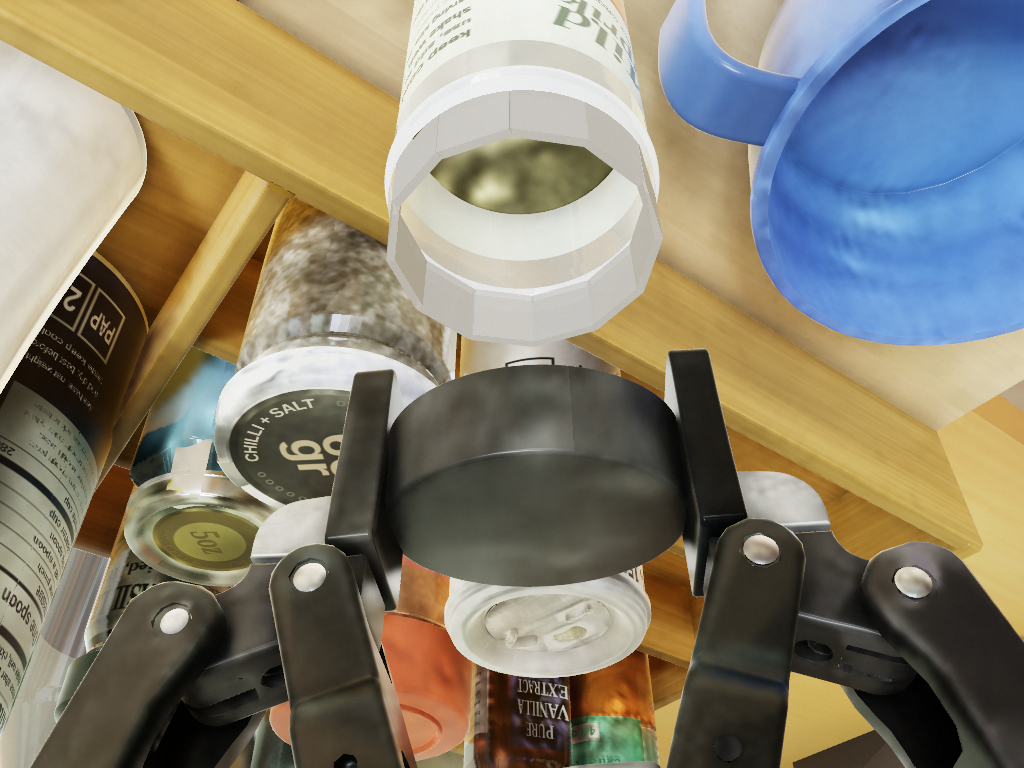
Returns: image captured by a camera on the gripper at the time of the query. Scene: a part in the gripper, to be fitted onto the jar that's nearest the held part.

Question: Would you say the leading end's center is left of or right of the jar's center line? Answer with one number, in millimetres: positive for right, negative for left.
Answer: 0.9
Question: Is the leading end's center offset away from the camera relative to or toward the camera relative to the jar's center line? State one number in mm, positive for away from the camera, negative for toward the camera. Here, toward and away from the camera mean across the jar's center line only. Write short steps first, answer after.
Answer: Leading end at (533, 448), jar at (523, 249)
Gap along the axis ≈ 17.9 mm
Pushed straight on, it lands at (531, 373)
Its miss has a component of 123.9 px away from the camera
Scale that way ≈ 4.15 px/mm
Offset = 123.9 / 4.15 = 29.9 mm
Answer: 29.9
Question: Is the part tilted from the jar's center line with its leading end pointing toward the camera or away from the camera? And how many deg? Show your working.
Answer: Leading end at (533, 448)
10 mm back along its center line: (536, 500)
If it were straight, that would be at (535, 495)
The difference has a component of 4.8 px away from the camera
At about 3.47 px/mm, that's 4.8 / 3.47 = 1.4 mm
Its tail end leans asin(1.4 / 10) = 8° that way, so its leading end points toward the camera
Answer: toward, 8°
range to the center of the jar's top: 15.2 cm
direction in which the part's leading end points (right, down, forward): [-0.02, -0.82, 0.57]
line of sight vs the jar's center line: 39°
